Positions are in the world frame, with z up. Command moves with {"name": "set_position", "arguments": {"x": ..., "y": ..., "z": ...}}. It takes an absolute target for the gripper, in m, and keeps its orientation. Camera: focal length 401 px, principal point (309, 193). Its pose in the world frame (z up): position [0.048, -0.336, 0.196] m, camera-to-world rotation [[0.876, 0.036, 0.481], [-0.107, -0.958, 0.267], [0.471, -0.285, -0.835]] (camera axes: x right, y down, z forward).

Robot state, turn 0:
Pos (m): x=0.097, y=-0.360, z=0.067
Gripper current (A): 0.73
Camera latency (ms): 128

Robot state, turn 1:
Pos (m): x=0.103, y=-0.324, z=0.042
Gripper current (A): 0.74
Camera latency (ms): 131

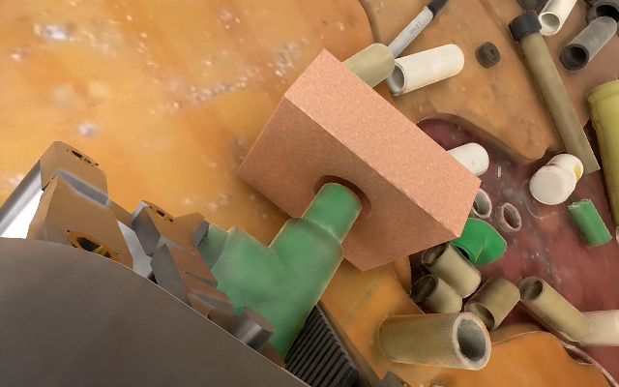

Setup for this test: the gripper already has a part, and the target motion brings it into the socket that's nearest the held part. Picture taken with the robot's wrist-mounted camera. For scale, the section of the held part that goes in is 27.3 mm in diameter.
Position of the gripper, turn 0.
x=0.097, y=-0.360, z=0.067
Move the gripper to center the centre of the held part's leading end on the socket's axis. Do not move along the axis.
{"name": "set_position", "arguments": {"x": 0.104, "y": -0.325, "z": 0.037}}
